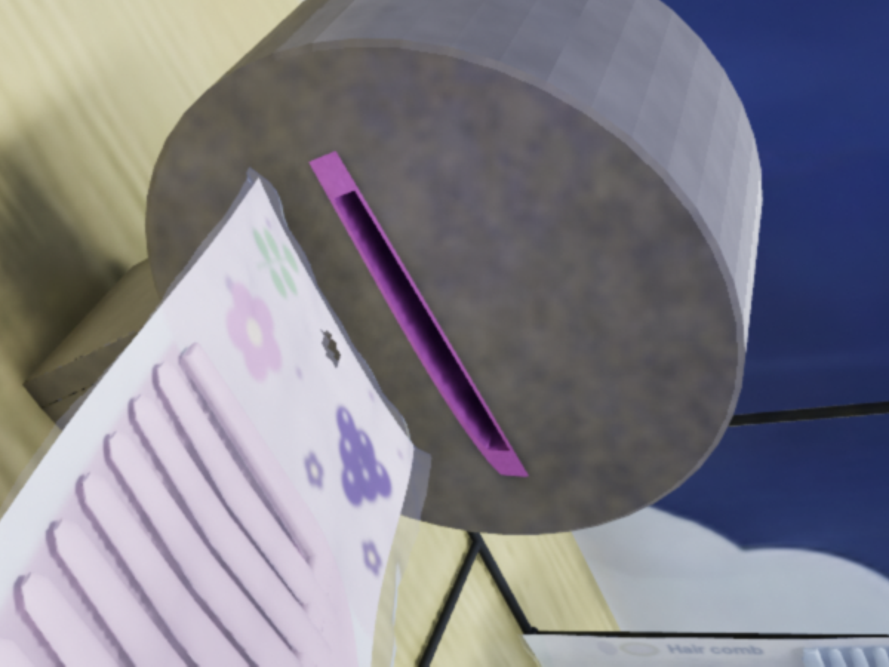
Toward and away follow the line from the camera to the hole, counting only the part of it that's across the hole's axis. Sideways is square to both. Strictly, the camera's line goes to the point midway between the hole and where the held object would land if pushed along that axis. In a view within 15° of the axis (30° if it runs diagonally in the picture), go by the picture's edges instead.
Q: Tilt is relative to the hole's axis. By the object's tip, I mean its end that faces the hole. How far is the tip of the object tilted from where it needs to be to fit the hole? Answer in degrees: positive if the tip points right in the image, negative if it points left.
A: -8°

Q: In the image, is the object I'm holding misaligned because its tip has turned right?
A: No

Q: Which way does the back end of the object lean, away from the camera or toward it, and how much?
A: Toward the camera, 18 degrees.

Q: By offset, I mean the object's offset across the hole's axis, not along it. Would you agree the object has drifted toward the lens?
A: Yes

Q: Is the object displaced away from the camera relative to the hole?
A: No

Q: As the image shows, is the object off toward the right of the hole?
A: No

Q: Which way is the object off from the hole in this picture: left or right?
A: left

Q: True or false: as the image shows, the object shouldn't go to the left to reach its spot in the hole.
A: True
